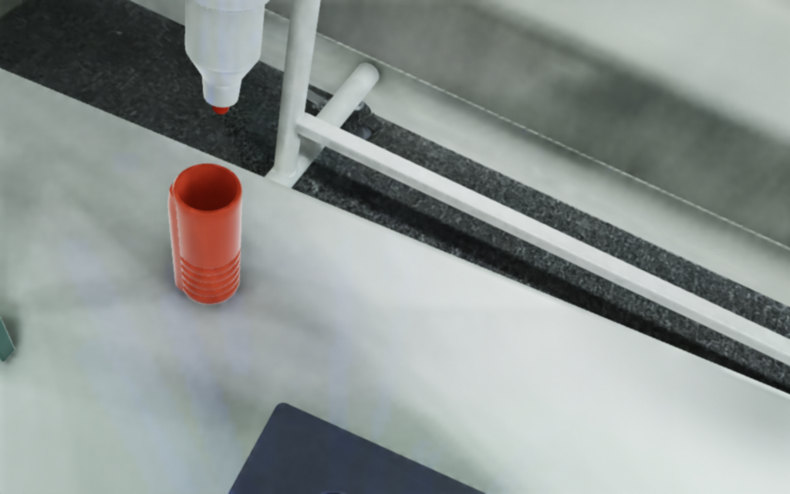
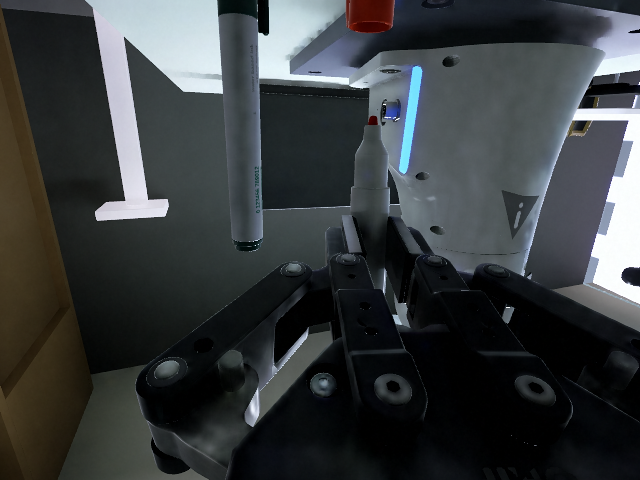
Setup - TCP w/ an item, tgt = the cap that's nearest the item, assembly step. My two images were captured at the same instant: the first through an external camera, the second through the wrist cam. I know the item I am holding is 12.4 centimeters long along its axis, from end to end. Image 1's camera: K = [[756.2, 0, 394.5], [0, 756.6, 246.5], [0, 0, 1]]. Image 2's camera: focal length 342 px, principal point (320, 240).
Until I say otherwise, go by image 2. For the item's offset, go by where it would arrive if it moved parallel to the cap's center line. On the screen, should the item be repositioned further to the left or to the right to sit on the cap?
It should be repositioned further to the left.
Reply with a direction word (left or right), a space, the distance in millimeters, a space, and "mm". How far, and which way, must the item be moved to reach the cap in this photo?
left 3.2 mm
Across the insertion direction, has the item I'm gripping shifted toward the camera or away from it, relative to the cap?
It has shifted away from the camera.
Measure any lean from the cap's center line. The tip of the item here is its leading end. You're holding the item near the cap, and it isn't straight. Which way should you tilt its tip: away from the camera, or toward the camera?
toward
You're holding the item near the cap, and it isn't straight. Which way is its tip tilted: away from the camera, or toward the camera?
away
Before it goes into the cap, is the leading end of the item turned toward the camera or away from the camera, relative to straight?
away
